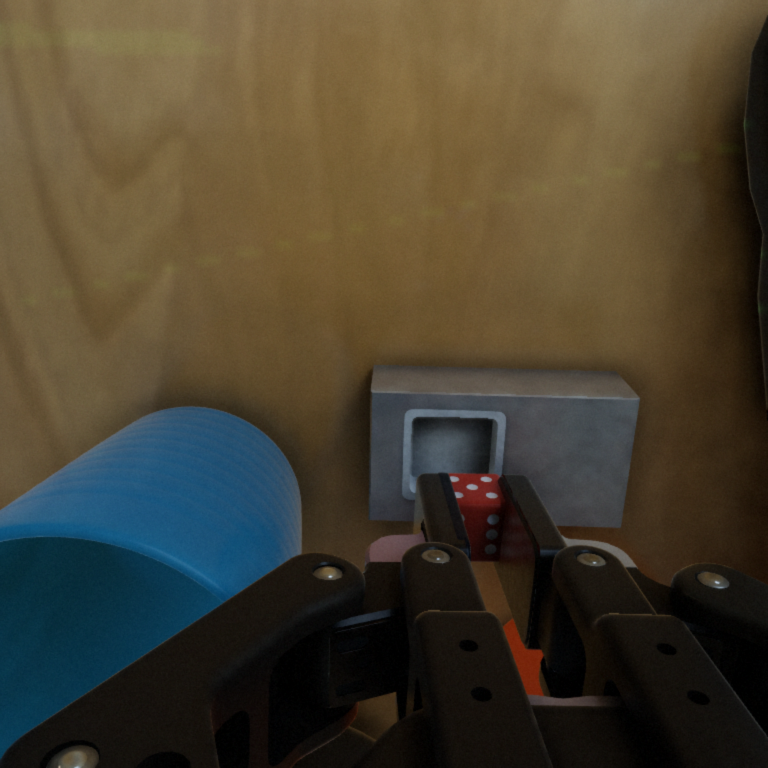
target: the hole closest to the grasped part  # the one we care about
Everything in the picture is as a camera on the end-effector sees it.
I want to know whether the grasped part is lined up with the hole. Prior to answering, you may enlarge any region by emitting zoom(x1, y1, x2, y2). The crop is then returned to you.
zoom(340, 370, 550, 580)
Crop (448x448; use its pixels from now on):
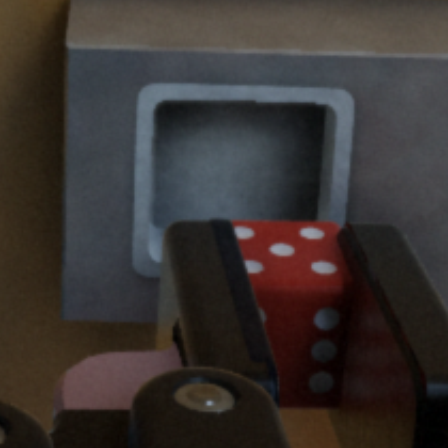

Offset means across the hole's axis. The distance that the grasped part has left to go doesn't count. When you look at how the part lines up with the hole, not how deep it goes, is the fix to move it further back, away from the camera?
No
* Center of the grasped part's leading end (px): (267, 277)

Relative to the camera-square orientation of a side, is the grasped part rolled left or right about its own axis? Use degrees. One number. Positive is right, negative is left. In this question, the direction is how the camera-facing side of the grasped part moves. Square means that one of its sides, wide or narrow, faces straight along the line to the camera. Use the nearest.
17.0
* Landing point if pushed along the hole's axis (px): (260, 236)

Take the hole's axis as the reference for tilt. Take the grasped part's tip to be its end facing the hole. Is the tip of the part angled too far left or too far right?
Too far left
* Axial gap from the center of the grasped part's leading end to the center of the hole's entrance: 10.1 mm
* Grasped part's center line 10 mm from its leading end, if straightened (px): (275, 322)
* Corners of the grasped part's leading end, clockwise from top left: (204, 215), (340, 217), (329, 337), (197, 335)
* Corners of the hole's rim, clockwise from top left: (153, 98), (338, 103), (325, 268), (147, 262)
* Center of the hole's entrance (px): (241, 184)
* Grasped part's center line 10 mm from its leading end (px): (280, 323)
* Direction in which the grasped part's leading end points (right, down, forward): [-0.03, -0.34, 0.94]
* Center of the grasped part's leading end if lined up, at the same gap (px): (247, 223)
